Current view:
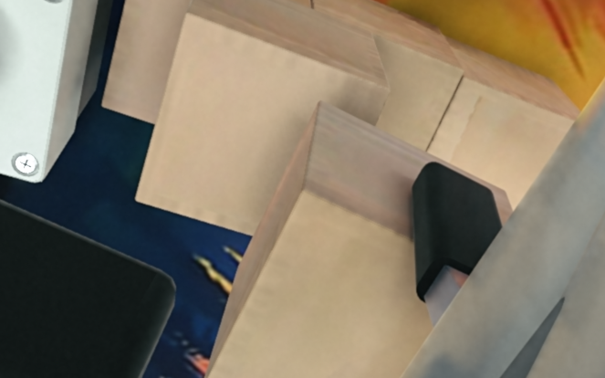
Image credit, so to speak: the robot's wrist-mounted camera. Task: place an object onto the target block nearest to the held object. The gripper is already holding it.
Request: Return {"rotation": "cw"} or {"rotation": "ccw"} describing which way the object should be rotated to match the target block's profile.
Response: {"rotation": "ccw"}
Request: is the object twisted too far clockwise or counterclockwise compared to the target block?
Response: clockwise
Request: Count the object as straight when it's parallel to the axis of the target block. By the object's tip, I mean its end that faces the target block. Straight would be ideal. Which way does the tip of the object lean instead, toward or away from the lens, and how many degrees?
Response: Away from the lens, 4°
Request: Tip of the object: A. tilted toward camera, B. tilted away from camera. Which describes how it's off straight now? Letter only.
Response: B
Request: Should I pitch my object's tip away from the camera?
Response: No.
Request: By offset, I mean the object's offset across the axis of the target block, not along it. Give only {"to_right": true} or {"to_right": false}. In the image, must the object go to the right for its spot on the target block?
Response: {"to_right": true}
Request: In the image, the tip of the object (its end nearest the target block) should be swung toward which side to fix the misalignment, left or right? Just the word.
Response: left
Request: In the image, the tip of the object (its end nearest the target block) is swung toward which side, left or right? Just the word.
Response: right
